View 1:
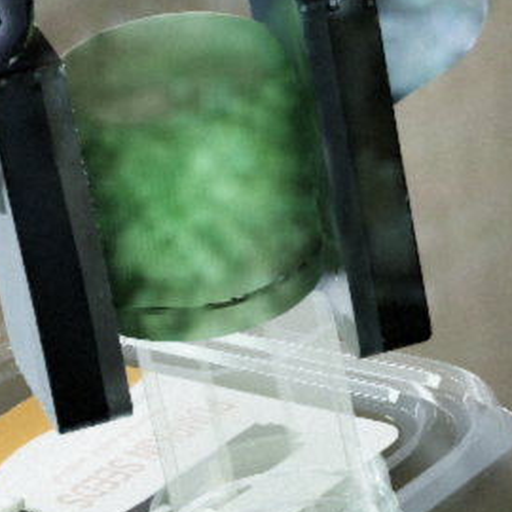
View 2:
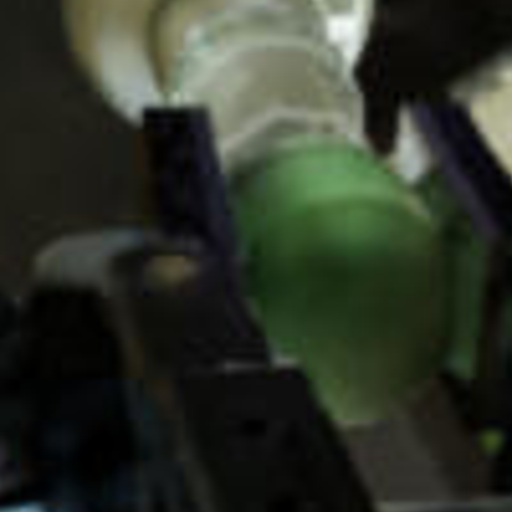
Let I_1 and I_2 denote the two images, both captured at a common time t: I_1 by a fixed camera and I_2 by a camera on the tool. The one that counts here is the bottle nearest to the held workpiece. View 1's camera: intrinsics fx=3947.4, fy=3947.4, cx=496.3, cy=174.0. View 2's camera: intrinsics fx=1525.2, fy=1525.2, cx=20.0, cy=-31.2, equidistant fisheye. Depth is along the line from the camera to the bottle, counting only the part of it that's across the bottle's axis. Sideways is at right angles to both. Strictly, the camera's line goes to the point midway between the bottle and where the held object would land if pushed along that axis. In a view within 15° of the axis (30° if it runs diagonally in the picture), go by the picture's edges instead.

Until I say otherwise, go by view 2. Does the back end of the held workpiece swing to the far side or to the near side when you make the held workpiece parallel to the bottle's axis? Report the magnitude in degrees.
Far side, 8 degrees
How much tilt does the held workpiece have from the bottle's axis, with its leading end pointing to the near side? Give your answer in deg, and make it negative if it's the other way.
-8
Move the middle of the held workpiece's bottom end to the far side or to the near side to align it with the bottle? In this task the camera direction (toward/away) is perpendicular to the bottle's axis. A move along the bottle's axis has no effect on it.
Near side
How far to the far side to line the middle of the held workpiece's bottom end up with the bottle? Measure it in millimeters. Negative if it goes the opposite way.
-5
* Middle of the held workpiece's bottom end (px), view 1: (200, 273)
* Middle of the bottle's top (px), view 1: (233, 329)
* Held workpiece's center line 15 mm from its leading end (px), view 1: (178, 141)
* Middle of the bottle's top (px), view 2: (292, 186)
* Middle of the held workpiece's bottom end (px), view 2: (307, 241)
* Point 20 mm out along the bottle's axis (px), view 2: (324, 272)
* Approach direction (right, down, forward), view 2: [0.00, -0.31, 0.95]
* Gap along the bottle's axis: 5 mm
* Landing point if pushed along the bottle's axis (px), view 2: (300, 222)
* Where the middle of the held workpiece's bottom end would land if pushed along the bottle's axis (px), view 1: (210, 316)
